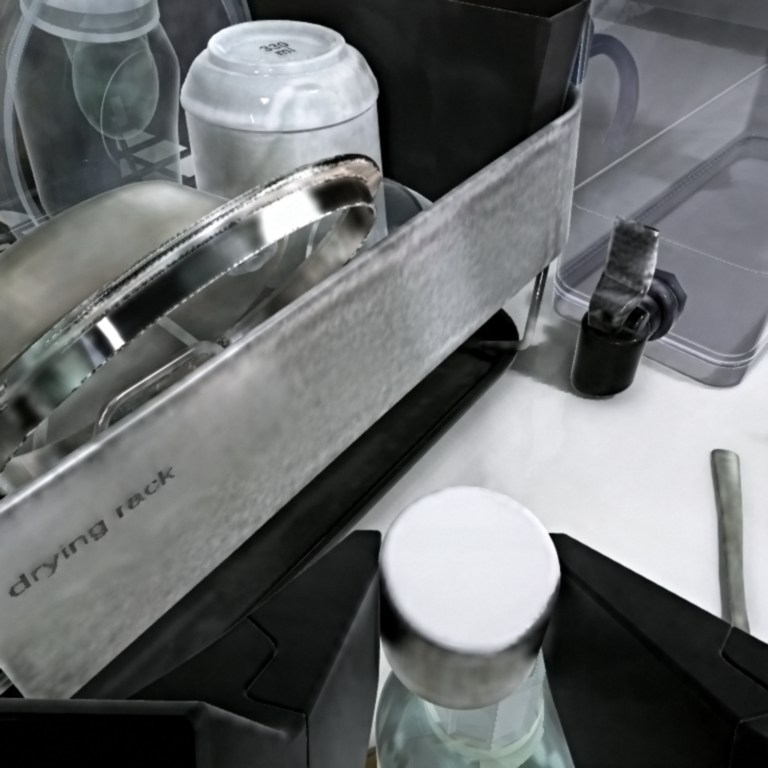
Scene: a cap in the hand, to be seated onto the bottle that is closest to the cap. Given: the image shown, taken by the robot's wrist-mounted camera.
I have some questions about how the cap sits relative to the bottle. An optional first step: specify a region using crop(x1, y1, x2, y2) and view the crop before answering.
crop(300, 398, 670, 768)
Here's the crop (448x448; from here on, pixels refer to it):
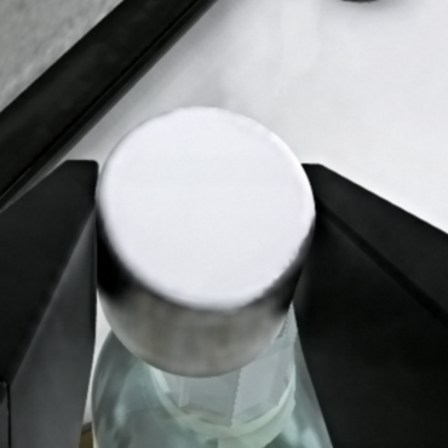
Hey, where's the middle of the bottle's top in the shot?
(232, 294)
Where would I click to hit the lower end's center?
(192, 278)
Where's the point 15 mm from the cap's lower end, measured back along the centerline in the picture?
(200, 223)
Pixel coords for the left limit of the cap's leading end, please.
(98, 260)
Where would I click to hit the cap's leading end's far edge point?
(204, 192)
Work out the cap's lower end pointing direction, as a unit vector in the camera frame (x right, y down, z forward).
[0.02, 0.65, 0.76]
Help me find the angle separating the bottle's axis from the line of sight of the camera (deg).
29
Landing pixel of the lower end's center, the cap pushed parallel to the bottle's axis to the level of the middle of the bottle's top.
(191, 293)
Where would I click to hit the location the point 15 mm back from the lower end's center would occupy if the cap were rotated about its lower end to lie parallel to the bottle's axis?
(199, 206)
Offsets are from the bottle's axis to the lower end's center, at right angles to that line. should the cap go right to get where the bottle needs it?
yes
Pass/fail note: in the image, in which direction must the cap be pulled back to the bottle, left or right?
Right
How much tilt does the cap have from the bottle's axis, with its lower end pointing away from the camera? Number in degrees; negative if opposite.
+7
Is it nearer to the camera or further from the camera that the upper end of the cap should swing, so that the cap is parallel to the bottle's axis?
Further
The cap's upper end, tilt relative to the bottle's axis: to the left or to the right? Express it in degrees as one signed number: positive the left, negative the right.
-2
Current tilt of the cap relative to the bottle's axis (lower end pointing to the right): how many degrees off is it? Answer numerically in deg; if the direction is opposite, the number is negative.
-2
